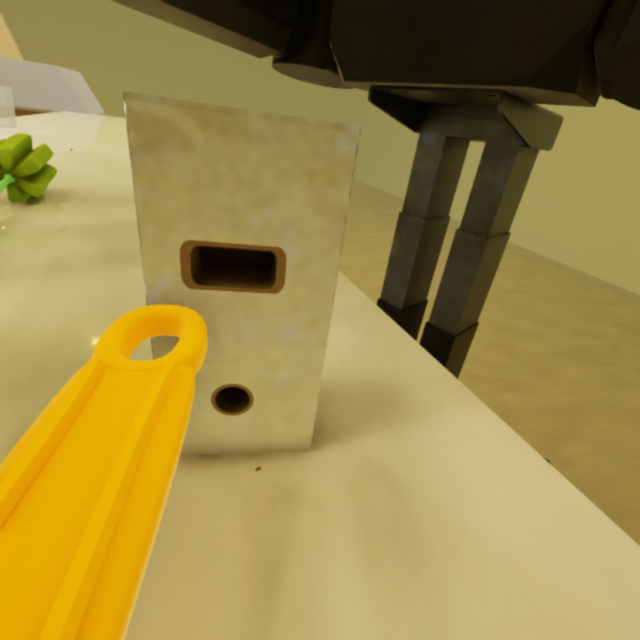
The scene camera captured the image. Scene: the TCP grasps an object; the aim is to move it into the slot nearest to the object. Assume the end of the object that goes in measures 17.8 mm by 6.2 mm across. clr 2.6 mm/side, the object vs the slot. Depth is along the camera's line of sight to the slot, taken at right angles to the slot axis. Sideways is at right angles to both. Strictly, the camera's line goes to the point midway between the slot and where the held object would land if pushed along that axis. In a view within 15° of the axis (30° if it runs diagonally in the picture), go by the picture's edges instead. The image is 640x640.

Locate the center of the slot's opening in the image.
(234, 268)
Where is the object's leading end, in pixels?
(171, 314)
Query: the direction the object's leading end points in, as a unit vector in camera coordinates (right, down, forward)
[-0.10, -0.51, 0.85]
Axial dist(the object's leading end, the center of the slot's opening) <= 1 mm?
no
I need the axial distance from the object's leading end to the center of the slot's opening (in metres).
0.0248 m
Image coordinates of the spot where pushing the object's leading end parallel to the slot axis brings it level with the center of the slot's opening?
(191, 271)
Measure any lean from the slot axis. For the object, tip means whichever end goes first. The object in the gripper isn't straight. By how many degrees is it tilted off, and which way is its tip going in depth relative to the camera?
2°, tip toward the camera
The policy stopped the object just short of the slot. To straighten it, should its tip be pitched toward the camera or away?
Its tip should be pitched away from the camera.
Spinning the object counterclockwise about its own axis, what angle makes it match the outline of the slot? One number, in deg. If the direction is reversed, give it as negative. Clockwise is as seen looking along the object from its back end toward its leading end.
0
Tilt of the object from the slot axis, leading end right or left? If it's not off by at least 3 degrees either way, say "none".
none
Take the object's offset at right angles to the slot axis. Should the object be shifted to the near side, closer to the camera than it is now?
Yes
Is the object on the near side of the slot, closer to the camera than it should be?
No
